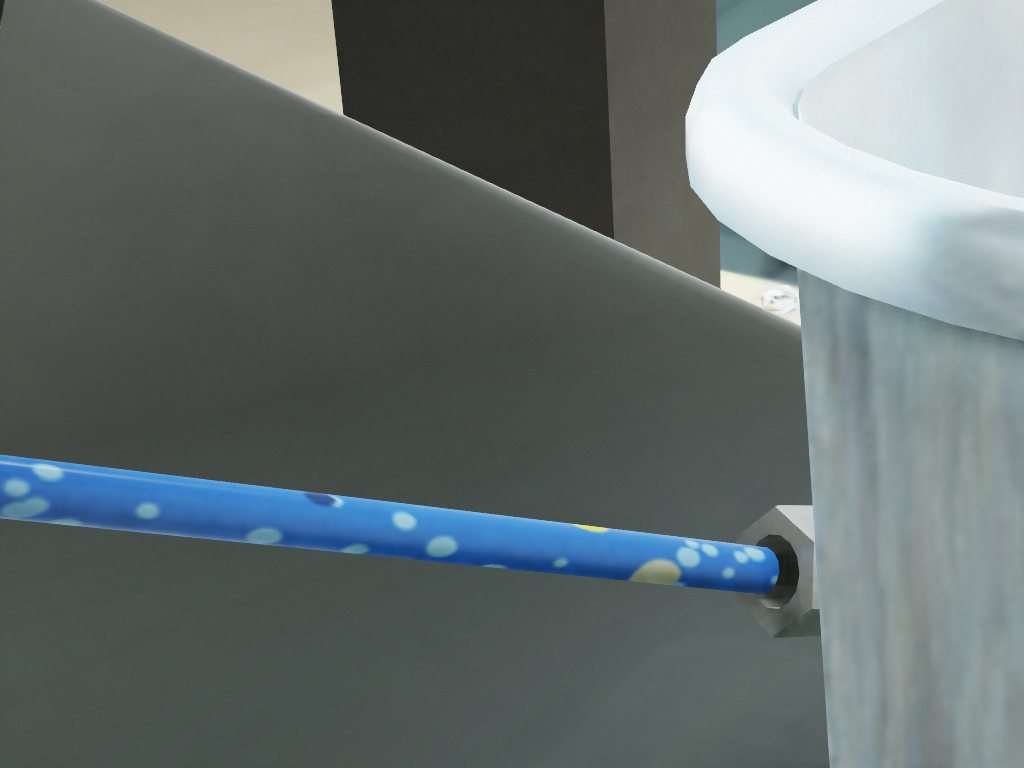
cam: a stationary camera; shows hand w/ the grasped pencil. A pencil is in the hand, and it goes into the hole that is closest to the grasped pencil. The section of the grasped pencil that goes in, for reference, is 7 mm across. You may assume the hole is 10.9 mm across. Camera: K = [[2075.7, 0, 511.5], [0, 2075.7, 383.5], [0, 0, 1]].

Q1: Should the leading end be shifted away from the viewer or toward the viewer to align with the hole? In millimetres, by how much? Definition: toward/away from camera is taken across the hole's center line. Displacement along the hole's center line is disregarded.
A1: 0.2 mm toward
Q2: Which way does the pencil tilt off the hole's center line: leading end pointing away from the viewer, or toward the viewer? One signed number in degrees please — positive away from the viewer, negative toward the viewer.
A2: 5
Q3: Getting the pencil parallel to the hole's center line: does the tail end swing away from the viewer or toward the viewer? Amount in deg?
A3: 5° away
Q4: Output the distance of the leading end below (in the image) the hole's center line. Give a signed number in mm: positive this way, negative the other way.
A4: -0.1
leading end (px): (762, 570)
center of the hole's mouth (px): (773, 571)
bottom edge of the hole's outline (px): (774, 608)
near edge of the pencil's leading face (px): (780, 570)
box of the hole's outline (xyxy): [748, 534, 799, 608]
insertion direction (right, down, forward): [0.81, 0.04, 0.58]
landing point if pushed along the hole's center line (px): (772, 570)
